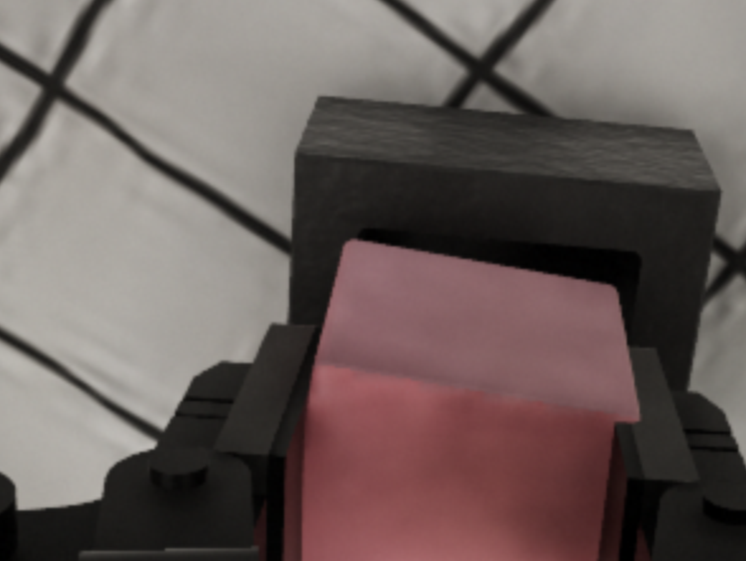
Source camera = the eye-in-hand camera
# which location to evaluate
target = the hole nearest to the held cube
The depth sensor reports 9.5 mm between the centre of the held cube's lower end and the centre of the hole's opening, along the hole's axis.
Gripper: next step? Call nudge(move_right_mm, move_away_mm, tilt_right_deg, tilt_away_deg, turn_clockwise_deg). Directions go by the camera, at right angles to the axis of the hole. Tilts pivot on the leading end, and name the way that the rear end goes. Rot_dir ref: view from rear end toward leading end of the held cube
nudge(3.6, 3.0, 0, -2, -5)
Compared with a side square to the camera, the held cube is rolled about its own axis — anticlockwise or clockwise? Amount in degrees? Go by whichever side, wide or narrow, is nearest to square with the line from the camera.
8° clockwise
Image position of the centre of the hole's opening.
(487,364)
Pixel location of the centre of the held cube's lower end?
(459,376)
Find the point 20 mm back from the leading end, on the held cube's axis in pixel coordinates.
(454,462)
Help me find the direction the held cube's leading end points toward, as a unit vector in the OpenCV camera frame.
[0.00, -0.42, 0.91]
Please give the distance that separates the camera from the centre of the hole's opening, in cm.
18.3 cm
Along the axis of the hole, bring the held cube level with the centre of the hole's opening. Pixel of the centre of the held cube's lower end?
(460,343)
